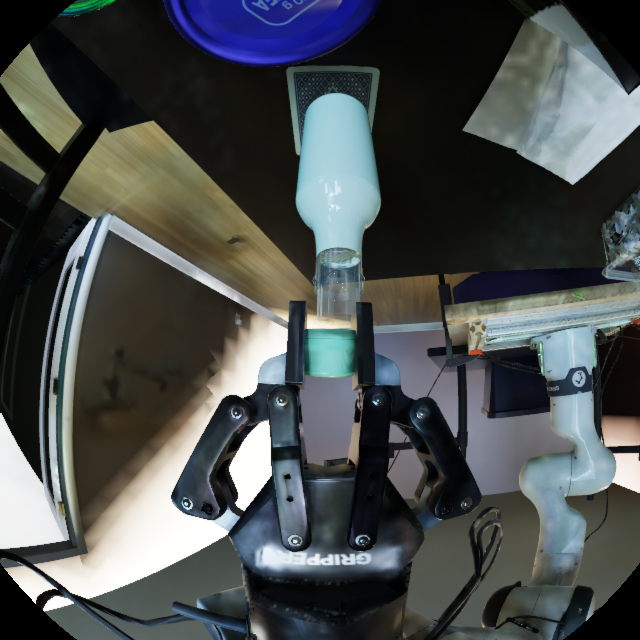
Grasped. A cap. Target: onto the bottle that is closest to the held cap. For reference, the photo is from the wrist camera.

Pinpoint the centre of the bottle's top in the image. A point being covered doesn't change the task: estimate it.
(338, 319)

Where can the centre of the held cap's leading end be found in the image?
(330, 330)

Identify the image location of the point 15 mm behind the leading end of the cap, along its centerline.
(329, 362)

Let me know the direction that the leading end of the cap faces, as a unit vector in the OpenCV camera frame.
[0.03, -0.99, 0.10]

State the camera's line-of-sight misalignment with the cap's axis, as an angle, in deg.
86

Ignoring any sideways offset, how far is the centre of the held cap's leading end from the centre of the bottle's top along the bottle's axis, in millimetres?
4.7 mm

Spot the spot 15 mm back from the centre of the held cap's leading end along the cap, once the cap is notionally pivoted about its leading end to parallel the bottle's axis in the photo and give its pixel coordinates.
(329, 362)

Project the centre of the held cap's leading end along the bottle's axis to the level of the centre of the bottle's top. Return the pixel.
(330, 320)

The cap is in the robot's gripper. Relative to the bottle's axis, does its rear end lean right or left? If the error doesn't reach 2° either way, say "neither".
neither

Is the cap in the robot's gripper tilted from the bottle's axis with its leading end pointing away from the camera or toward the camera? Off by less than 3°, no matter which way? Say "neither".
Toward

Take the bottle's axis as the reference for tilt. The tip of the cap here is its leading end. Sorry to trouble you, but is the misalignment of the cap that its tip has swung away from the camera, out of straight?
No

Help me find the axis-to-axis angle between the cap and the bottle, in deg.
10
